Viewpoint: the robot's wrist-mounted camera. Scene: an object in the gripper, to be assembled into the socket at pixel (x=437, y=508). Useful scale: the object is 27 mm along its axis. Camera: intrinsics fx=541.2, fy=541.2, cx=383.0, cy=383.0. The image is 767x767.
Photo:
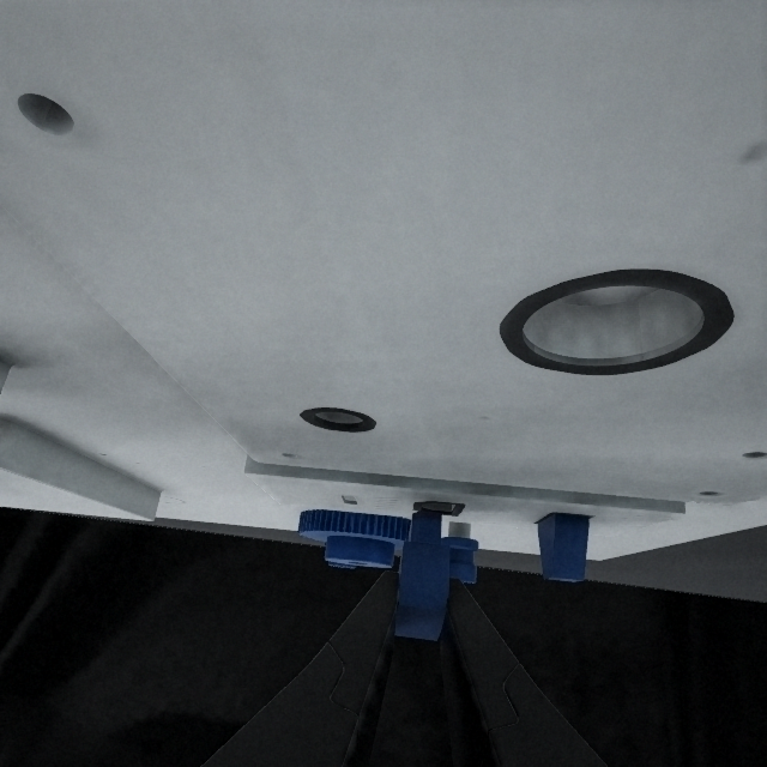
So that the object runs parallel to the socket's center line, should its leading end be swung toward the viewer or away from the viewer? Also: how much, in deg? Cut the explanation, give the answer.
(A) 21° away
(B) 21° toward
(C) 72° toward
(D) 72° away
B
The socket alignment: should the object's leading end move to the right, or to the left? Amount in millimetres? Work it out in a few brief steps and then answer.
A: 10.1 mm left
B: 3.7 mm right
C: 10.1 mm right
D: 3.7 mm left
Leading end at (424, 526), socket at (437, 508)
Gap along the axis ≈ 7.0 mm
Pushed straight in, it lands at (425, 501)
Its miss has a component of 12.4 px to the left
Scale that way ≈ 3.39 px/mm
Offset = 12.4 / 3.39 = 3.7 mm
Answer: B
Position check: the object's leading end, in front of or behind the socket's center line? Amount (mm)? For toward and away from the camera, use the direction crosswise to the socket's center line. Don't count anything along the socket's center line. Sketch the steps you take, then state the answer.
Leading end at (424, 526), socket at (437, 508)
Gap along the axis ≈ 7.0 mm
Pushed straight in, it lands at (425, 501)
Its miss has a component of 6.2 px toward the viewer
Scale that way ≈ 0.59 px/mm
Offset = 6.2 / 0.59 = 10.5 mm
Answer: 10.5 mm in front
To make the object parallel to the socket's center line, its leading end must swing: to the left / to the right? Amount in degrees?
1° right
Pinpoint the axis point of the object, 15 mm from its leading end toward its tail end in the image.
(421, 577)
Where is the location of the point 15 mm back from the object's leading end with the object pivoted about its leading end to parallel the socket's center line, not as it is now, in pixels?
(420, 582)
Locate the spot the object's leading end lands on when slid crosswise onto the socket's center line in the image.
(436, 532)
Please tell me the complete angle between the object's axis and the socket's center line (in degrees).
21
